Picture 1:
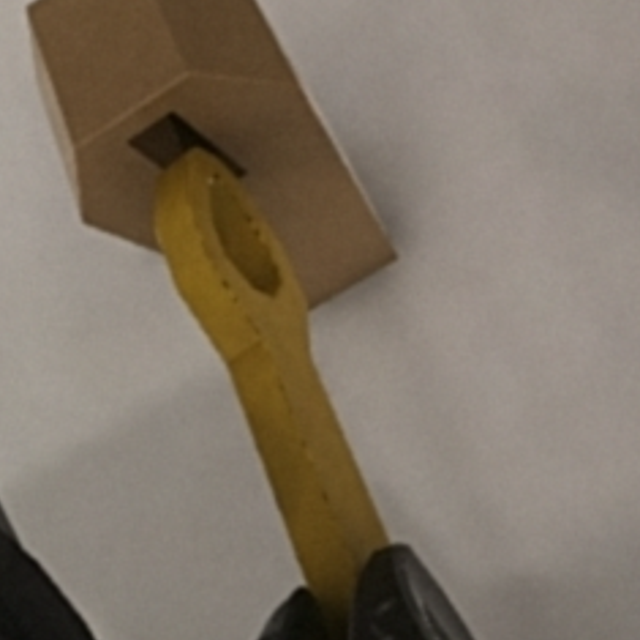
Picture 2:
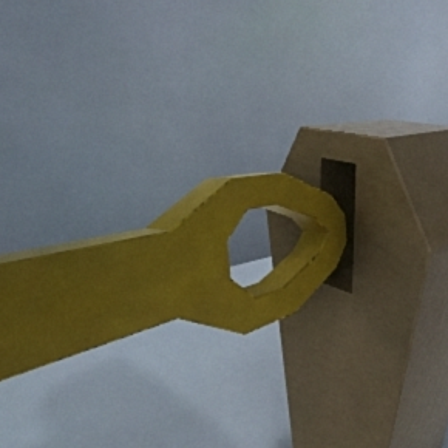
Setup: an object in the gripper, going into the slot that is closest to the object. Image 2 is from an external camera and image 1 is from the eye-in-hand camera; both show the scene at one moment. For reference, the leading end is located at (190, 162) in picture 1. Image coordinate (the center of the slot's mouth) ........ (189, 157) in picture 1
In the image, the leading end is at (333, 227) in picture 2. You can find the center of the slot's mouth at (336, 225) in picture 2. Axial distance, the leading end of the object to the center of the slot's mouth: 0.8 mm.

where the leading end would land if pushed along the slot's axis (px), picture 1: (189, 158)
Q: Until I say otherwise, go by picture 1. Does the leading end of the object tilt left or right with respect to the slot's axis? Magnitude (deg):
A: 1° right
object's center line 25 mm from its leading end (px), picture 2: (243, 250)
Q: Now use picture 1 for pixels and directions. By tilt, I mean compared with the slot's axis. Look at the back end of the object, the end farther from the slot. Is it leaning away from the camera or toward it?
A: Toward it
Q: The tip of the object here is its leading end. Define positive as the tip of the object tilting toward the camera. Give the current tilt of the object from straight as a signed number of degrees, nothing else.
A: -3
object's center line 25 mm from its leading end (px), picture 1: (235, 276)
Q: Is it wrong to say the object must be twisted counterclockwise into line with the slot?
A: Yes
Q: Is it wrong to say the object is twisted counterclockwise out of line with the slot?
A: No
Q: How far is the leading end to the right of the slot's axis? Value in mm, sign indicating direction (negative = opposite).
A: -0.2
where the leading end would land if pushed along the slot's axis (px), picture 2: (335, 226)
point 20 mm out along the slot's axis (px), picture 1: (227, 248)
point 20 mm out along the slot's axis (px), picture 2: (268, 248)
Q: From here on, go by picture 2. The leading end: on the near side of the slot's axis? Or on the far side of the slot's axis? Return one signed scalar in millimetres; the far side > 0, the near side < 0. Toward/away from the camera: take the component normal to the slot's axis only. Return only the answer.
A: 0.3
